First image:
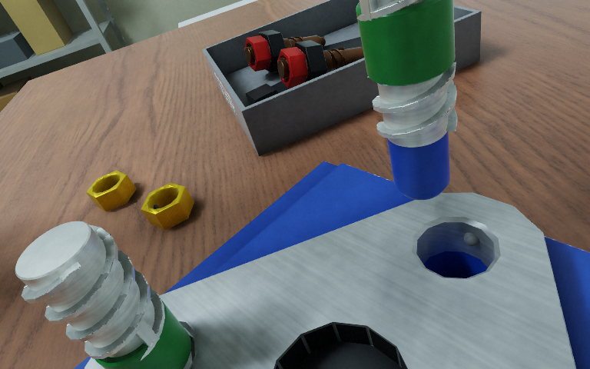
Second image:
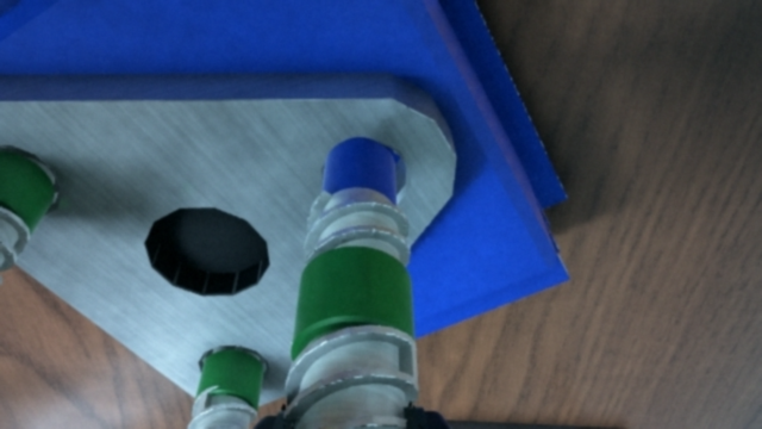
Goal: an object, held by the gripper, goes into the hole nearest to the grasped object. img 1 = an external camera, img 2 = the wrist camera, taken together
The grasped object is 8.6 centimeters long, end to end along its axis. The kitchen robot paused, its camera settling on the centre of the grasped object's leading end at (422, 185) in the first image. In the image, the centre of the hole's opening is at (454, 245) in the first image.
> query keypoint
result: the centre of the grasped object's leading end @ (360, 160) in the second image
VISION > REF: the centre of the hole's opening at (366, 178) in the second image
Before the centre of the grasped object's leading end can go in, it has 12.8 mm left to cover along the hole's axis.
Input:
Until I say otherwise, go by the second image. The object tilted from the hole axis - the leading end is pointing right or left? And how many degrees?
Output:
1.5 degrees right
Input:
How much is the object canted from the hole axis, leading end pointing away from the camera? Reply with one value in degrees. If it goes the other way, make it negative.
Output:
-1.0
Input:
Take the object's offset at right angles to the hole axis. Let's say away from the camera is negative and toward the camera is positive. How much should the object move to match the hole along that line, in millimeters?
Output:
-14.5 mm
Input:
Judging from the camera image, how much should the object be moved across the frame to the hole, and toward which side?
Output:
1.4 mm toward the right
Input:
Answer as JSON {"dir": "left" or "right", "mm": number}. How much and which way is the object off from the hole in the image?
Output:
{"dir": "left", "mm": 1.4}
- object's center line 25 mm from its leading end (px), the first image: (414, 114)
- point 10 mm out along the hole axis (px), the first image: (453, 221)
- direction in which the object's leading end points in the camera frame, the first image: [0.28, 0.74, 0.62]
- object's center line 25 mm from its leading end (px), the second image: (357, 233)
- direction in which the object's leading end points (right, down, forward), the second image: [-0.01, -0.65, 0.76]
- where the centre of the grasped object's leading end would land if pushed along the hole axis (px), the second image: (360, 130)
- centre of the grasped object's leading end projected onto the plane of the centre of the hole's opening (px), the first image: (424, 216)
